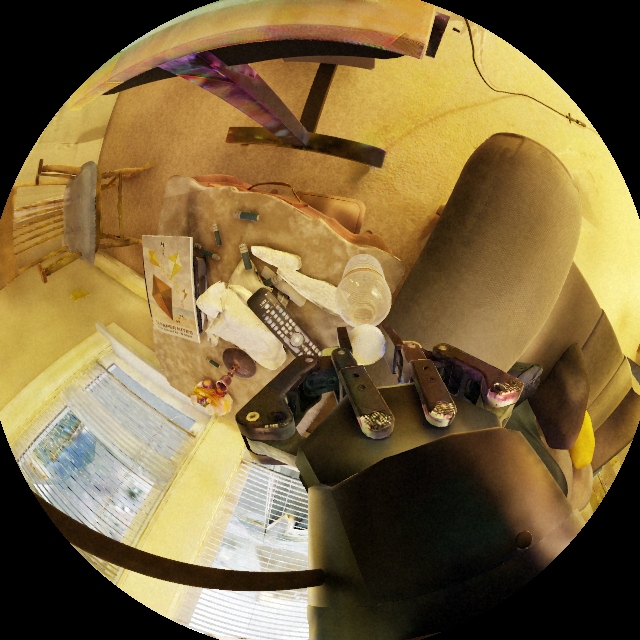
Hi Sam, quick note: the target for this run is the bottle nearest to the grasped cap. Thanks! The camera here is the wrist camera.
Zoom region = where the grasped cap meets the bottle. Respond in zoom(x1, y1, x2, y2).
zoom(300, 280, 400, 380)
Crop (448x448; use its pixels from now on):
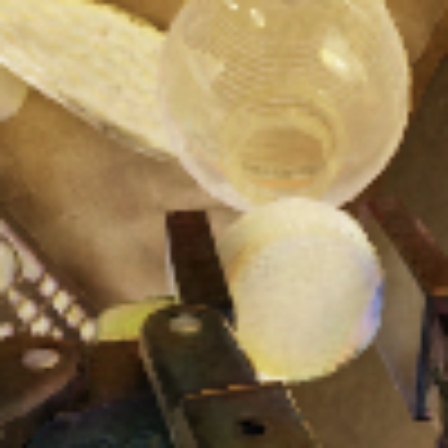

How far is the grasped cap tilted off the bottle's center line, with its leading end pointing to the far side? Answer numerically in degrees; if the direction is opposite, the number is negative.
5

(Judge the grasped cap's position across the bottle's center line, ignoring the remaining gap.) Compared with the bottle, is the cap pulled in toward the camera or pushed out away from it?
Pulled in

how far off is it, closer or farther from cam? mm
closer, 5.1 mm
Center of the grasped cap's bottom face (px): (289, 279)
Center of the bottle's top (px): (281, 167)
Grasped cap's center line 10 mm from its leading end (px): (301, 306)
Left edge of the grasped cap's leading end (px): (202, 284)
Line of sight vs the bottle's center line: 25°
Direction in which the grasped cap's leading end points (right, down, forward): [-0.01, -0.35, 0.94]
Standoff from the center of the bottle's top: 54.0 mm
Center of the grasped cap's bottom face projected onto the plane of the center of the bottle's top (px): (291, 146)
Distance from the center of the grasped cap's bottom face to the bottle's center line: 5.4 mm
